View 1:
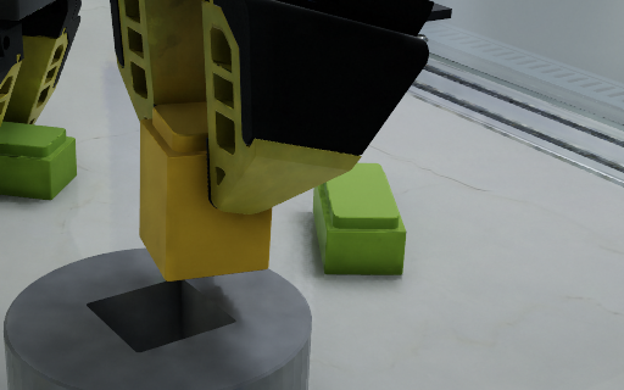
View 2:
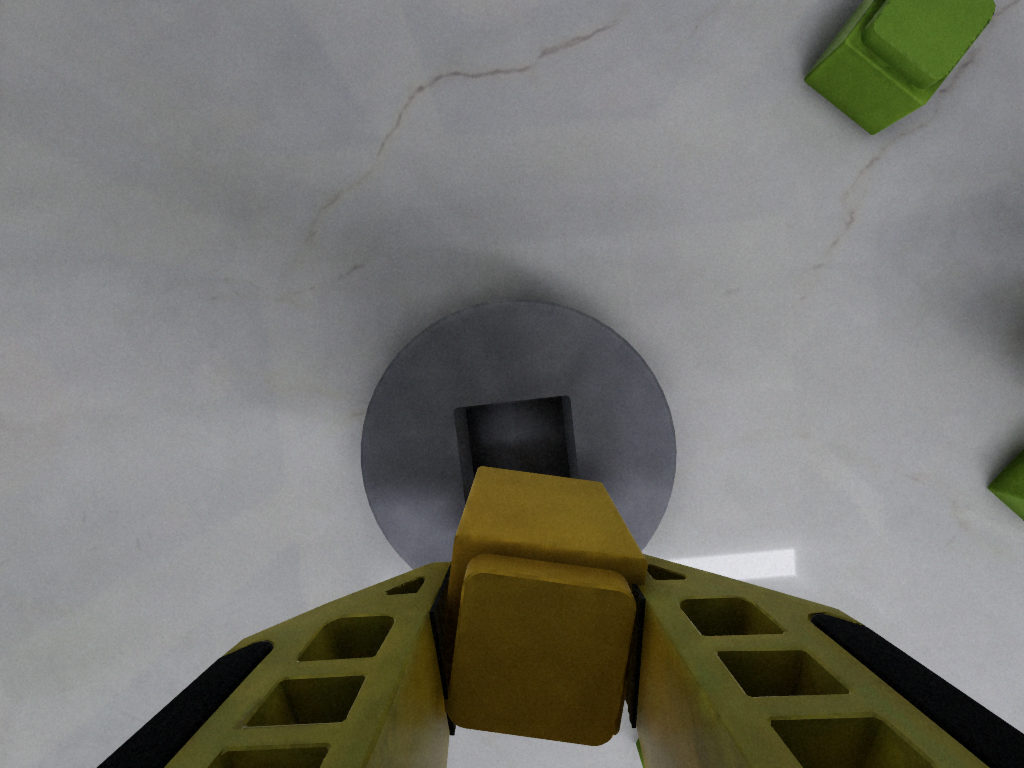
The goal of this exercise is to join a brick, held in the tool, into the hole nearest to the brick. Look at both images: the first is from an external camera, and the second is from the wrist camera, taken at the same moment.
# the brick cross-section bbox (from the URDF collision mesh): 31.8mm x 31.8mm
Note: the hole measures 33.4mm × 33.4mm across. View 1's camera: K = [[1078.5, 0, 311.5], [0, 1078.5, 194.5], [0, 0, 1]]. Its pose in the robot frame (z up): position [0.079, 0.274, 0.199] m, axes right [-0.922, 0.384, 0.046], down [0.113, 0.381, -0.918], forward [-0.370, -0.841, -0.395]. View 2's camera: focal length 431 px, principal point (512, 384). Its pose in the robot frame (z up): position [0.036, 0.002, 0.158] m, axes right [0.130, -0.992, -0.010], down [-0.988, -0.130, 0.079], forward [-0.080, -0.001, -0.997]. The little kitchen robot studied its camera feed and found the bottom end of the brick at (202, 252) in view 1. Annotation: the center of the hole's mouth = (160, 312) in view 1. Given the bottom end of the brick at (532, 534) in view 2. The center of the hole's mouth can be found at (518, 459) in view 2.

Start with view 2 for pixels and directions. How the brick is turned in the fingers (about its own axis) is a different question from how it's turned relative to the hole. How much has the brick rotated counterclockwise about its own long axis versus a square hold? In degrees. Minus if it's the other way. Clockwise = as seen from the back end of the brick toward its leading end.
-10
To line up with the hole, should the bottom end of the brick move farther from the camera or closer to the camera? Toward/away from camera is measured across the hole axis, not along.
Closer
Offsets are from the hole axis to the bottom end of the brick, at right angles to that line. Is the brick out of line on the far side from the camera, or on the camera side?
On the far side from the camera, 15.5 mm.
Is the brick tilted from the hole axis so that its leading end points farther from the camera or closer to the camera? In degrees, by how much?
1° closer
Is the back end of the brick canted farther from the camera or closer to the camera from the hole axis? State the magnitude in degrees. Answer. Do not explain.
1° farther
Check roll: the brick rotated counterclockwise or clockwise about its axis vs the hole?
Clockwise
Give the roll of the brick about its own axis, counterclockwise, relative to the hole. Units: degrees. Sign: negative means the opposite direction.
-14
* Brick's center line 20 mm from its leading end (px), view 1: (204, 191)
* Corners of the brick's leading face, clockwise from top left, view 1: (138, 235), (235, 225), (269, 269), (165, 282)
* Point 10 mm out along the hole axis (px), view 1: (160, 283)
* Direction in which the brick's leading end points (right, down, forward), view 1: [-0.07, 0.92, 0.39]
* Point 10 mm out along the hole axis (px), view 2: (518, 468)
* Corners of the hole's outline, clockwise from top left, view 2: (453, 408), (570, 394), (581, 509), (467, 521)
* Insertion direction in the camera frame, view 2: [0.01, -0.08, 1.00]
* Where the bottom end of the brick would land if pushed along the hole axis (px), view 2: (530, 511)
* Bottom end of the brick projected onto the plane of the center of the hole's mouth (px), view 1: (202, 297)
